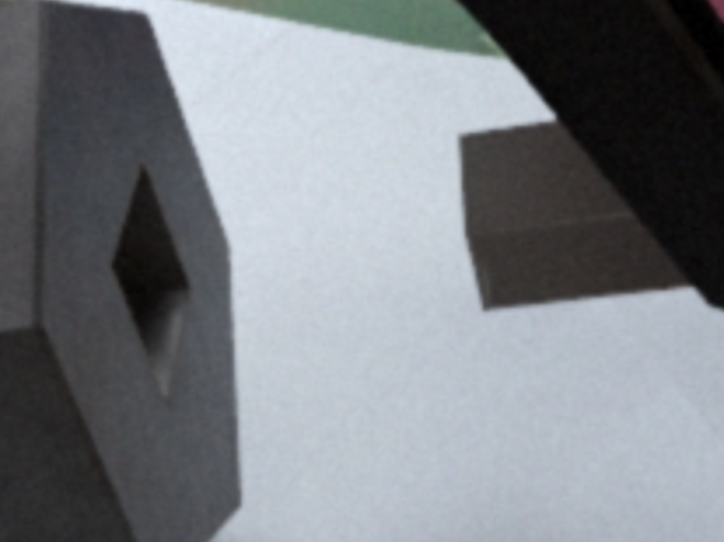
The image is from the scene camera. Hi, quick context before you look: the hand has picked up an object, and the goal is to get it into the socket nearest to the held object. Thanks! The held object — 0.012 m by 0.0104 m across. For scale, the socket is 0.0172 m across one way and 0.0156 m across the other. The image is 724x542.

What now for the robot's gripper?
Turn the object 12.2° clockwise, as seen from its rear end. Shift the object 0.45 cm towards the camera. Then guide it straight in.
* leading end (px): x=469, y=222
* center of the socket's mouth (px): x=153, y=277
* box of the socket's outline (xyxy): [111, 160, 190, 399]
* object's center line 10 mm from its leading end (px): x=593, y=205
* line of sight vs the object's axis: 85.0°
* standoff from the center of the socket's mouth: 2.81 cm
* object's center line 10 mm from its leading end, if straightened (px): x=592, y=202
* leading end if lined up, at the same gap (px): x=465, y=229
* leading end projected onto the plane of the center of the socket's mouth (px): x=166, y=269
